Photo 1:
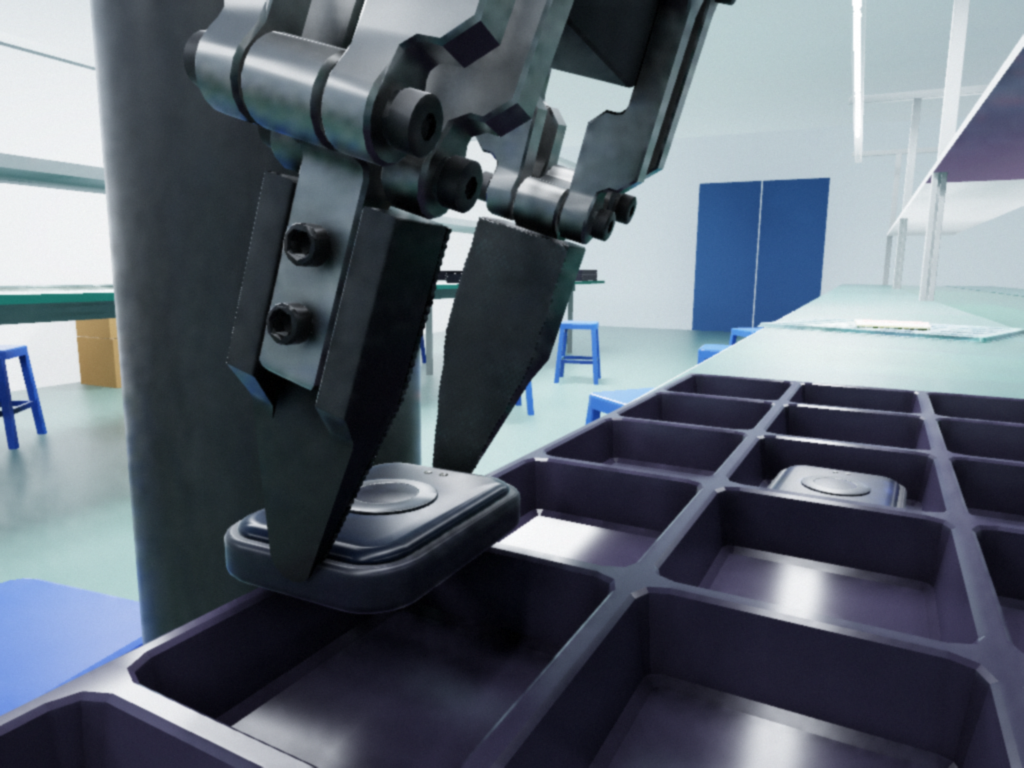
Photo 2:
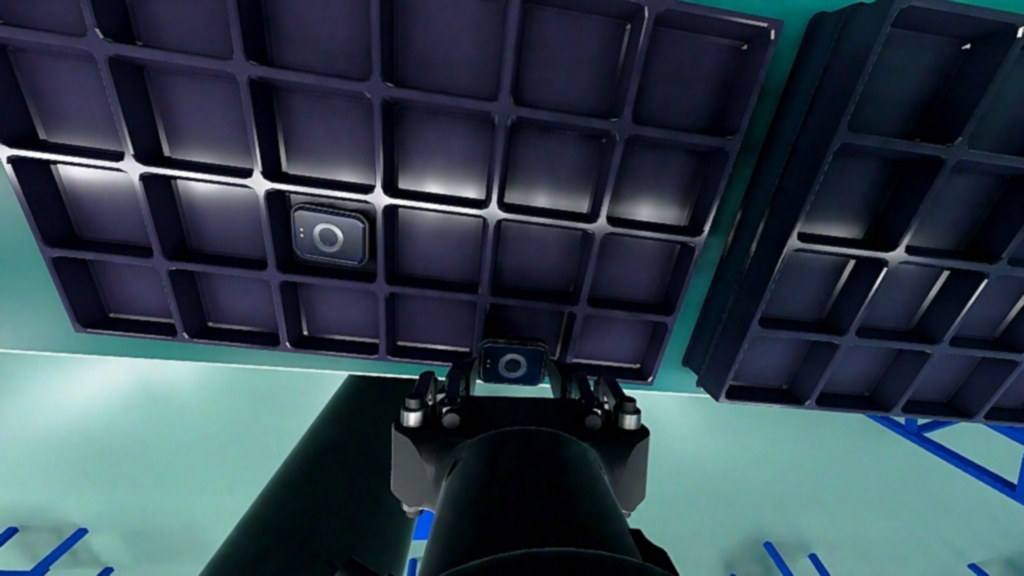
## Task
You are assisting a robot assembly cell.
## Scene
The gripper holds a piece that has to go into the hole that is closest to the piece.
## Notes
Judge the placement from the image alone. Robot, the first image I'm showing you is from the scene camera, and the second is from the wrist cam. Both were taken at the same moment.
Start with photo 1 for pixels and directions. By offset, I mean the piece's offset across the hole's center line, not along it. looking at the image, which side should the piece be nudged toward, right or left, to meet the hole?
right
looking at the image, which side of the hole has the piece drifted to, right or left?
left
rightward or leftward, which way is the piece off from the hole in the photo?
leftward
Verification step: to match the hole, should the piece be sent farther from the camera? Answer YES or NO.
NO
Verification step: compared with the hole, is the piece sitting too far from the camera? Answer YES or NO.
YES
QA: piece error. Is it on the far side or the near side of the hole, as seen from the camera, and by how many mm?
Far side, 15 mm
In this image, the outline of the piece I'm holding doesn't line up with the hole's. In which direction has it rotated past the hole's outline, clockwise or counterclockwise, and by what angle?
Counterclockwise, 2°.
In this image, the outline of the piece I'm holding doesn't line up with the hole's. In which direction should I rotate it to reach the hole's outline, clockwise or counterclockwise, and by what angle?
Clockwise, 2°.
